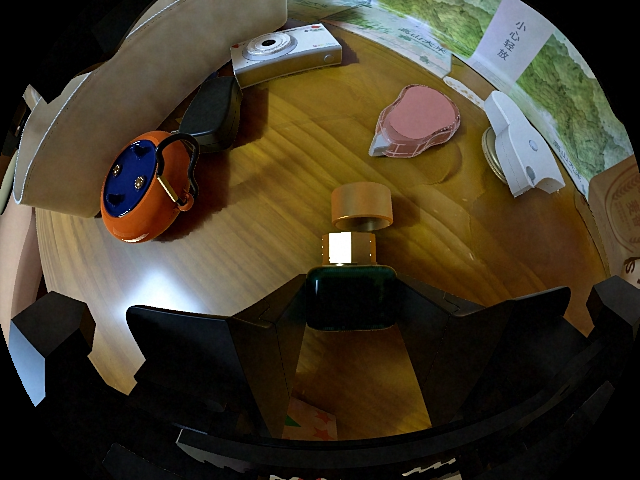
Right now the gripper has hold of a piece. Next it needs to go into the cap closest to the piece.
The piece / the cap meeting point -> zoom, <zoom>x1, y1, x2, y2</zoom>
<zoom>260, 140, 430, 310</zoom>
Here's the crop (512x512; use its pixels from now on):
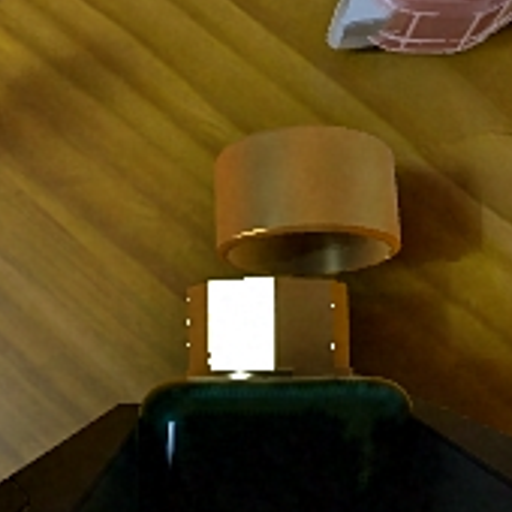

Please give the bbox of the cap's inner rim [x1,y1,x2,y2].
[226, 232, 389, 273]

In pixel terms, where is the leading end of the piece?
(267, 284)

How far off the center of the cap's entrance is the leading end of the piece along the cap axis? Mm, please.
5 mm

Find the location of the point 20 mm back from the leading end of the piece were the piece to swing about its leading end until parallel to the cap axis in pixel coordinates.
(269, 410)

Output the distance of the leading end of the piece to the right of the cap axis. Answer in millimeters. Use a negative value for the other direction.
-7

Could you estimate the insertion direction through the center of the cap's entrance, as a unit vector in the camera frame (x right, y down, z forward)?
[0.00, -0.98, 0.19]

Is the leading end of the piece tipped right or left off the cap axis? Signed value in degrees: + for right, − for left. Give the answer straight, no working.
0

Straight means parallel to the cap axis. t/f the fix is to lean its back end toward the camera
true

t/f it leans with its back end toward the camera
false

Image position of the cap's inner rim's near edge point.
(310, 231)

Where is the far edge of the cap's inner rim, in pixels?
(307, 273)

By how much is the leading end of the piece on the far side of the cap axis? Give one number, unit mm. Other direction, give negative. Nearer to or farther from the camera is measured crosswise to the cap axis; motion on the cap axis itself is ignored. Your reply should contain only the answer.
-2

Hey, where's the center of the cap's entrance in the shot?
(308, 255)

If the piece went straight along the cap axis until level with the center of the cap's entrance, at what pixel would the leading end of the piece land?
(266, 252)
